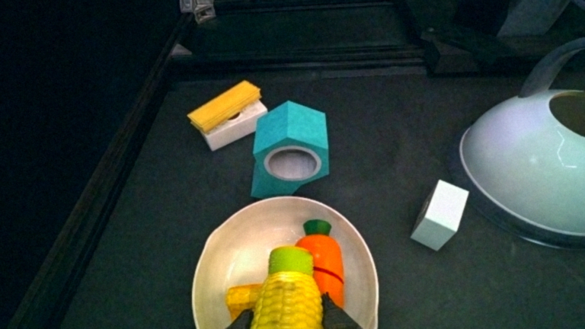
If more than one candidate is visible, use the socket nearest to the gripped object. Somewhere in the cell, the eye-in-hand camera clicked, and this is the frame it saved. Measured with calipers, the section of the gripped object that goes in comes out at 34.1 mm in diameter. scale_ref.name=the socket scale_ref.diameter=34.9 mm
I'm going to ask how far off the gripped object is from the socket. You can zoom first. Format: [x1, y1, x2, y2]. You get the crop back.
[160, 79, 410, 329]
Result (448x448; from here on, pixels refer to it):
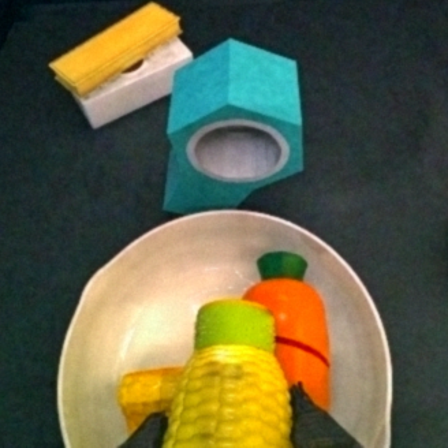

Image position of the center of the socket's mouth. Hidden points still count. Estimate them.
(237, 153)

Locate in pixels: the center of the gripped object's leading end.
(235, 313)

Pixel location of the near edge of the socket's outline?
(238, 124)

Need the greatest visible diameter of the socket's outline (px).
87 px

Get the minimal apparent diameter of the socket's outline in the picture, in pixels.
53 px

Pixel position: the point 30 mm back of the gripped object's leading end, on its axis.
(231, 416)

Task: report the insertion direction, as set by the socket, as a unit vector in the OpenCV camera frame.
[0.01, -0.79, 0.61]

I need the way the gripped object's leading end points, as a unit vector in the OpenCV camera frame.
[0.03, -0.78, 0.63]

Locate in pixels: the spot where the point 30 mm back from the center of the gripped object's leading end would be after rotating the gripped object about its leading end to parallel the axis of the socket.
(234, 417)

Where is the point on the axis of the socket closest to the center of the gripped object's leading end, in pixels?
(236, 311)

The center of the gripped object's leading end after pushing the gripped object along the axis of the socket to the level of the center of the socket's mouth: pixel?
(237, 157)

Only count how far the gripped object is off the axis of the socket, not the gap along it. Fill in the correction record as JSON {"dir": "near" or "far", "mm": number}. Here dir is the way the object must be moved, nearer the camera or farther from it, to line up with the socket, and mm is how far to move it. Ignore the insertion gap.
{"dir": "near", "mm": 2.5}

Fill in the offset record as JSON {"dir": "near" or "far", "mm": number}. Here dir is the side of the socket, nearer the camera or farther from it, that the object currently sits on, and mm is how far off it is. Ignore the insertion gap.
{"dir": "far", "mm": 2.5}

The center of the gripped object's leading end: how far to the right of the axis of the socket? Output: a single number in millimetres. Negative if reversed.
-0.3

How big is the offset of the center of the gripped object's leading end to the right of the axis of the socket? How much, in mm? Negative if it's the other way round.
-0.3

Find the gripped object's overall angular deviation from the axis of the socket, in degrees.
2.0°
